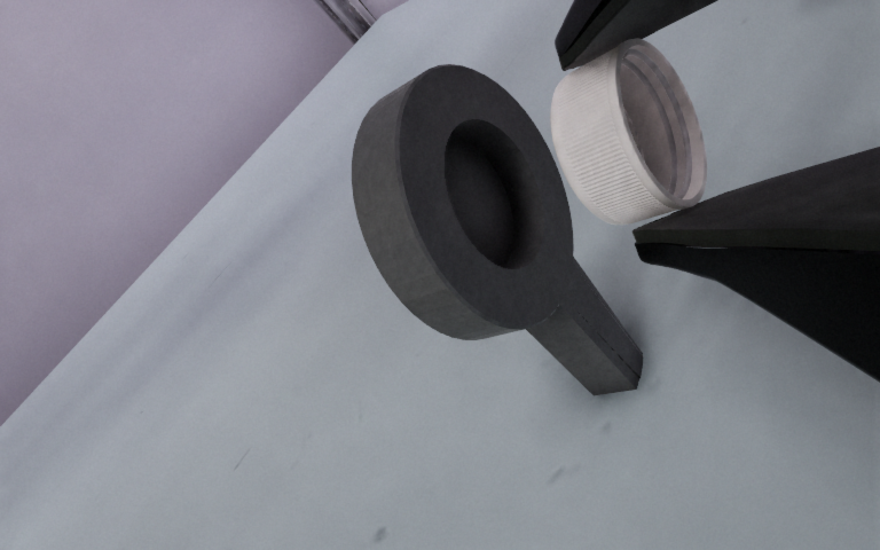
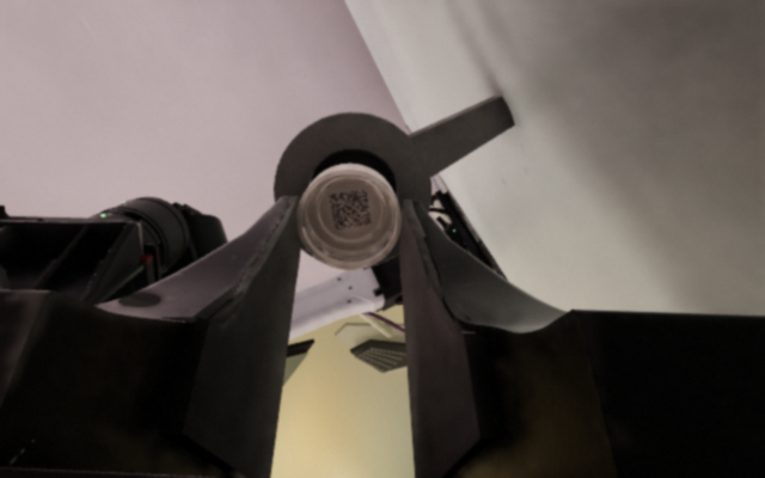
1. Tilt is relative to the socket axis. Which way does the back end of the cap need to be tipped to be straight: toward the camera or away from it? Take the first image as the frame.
The back end needs to be tipped away from the camera.

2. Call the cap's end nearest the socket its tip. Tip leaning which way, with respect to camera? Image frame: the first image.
Away from the camera.
